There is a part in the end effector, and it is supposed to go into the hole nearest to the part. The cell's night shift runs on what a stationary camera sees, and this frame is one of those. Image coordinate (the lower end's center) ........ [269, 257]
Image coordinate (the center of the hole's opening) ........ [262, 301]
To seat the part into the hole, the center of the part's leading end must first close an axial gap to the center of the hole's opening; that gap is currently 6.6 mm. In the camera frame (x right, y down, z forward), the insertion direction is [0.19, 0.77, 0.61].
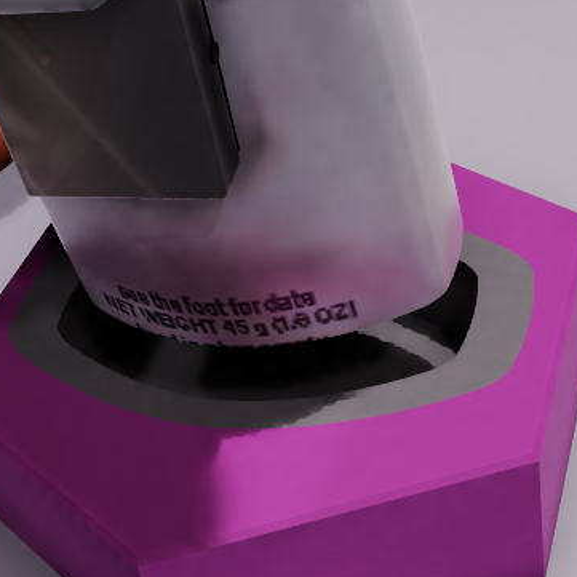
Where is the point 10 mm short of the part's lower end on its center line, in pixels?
[246, 195]

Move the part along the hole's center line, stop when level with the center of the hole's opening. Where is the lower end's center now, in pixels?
[277, 299]

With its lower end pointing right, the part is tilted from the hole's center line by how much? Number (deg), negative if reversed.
7

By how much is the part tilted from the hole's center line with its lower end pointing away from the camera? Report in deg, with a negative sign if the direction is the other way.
5

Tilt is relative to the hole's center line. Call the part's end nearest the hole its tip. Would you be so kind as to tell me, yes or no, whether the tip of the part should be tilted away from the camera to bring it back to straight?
No
